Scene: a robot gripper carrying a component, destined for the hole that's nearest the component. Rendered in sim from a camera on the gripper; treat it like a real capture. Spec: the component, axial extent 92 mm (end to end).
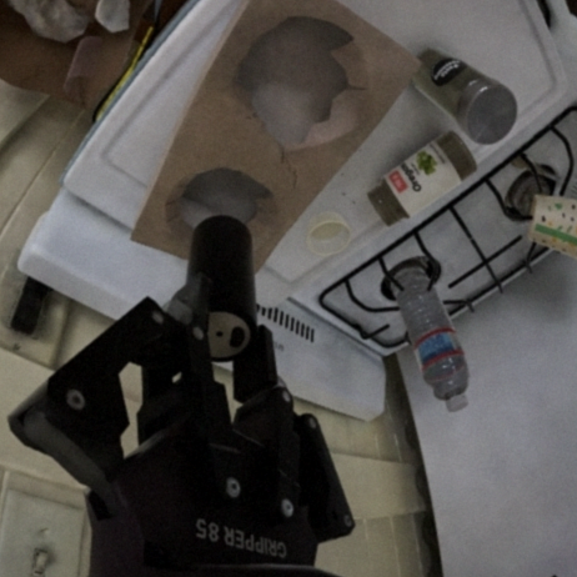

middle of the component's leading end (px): (221, 242)
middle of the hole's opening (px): (221, 216)
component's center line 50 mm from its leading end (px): (220, 285)
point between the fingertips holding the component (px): (222, 312)
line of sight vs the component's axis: 29 degrees
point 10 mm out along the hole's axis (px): (221, 225)
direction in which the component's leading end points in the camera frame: [0.01, -0.52, 0.86]
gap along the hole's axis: 26.5 mm
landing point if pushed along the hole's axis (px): (221, 217)

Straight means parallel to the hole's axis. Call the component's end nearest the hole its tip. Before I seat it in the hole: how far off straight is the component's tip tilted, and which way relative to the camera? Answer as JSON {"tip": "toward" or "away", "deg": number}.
{"tip": "away", "deg": 13}

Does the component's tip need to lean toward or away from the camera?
It needs to lean toward the camera.

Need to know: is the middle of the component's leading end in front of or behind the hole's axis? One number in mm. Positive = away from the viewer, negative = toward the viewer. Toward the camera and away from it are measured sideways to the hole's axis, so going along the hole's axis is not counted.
1.1
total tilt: 13 degrees
